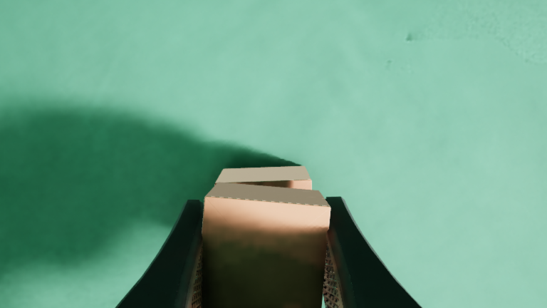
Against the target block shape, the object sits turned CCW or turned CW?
CW
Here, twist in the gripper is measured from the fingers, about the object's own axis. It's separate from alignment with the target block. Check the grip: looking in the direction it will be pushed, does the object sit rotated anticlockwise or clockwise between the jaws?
It sits rotated clockwise between the jaws.
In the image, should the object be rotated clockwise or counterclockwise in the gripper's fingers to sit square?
counterclockwise
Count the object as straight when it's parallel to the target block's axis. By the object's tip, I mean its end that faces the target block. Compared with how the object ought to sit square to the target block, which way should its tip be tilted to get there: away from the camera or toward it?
Toward it
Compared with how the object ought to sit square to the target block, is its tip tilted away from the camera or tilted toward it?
Away from the camera
